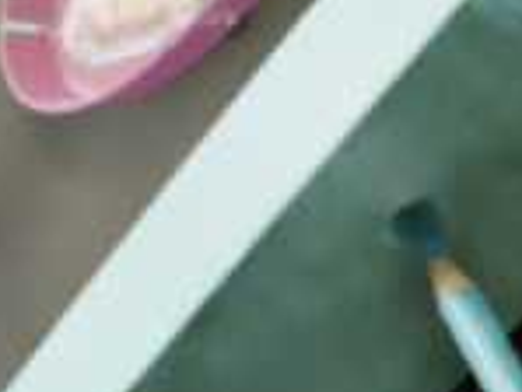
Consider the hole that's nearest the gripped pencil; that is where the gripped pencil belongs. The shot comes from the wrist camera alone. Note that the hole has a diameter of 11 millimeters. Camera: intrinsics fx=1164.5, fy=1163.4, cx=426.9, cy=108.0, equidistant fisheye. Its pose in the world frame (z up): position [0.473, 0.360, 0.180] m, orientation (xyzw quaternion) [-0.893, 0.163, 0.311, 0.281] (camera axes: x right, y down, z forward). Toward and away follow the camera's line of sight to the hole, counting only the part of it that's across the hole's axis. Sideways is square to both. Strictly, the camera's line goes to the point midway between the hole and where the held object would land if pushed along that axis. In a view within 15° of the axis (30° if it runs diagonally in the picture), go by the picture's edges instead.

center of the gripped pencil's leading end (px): (426, 243)
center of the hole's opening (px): (416, 224)
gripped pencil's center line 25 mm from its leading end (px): (485, 346)
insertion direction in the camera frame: [-0.37, -0.58, 0.73]
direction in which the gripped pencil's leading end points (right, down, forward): [-0.37, -0.58, 0.73]
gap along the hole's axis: 2.5 mm
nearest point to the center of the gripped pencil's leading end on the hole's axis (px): (421, 233)
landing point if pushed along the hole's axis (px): (421, 233)
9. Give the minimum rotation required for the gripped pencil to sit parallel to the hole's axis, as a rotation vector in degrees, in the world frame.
[0, 0, 0]
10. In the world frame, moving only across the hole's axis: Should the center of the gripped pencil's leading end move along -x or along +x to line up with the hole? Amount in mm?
+x, 1.1 mm
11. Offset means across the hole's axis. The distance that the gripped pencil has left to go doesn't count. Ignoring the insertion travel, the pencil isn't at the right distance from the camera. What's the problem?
It's too far from the camera.
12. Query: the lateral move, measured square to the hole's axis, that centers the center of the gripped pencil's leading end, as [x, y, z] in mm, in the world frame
[1.1, 0.4, 2.5]
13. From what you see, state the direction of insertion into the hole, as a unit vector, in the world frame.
[-0.35, 0.94, 0.00]
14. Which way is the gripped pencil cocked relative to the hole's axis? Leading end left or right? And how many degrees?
0°
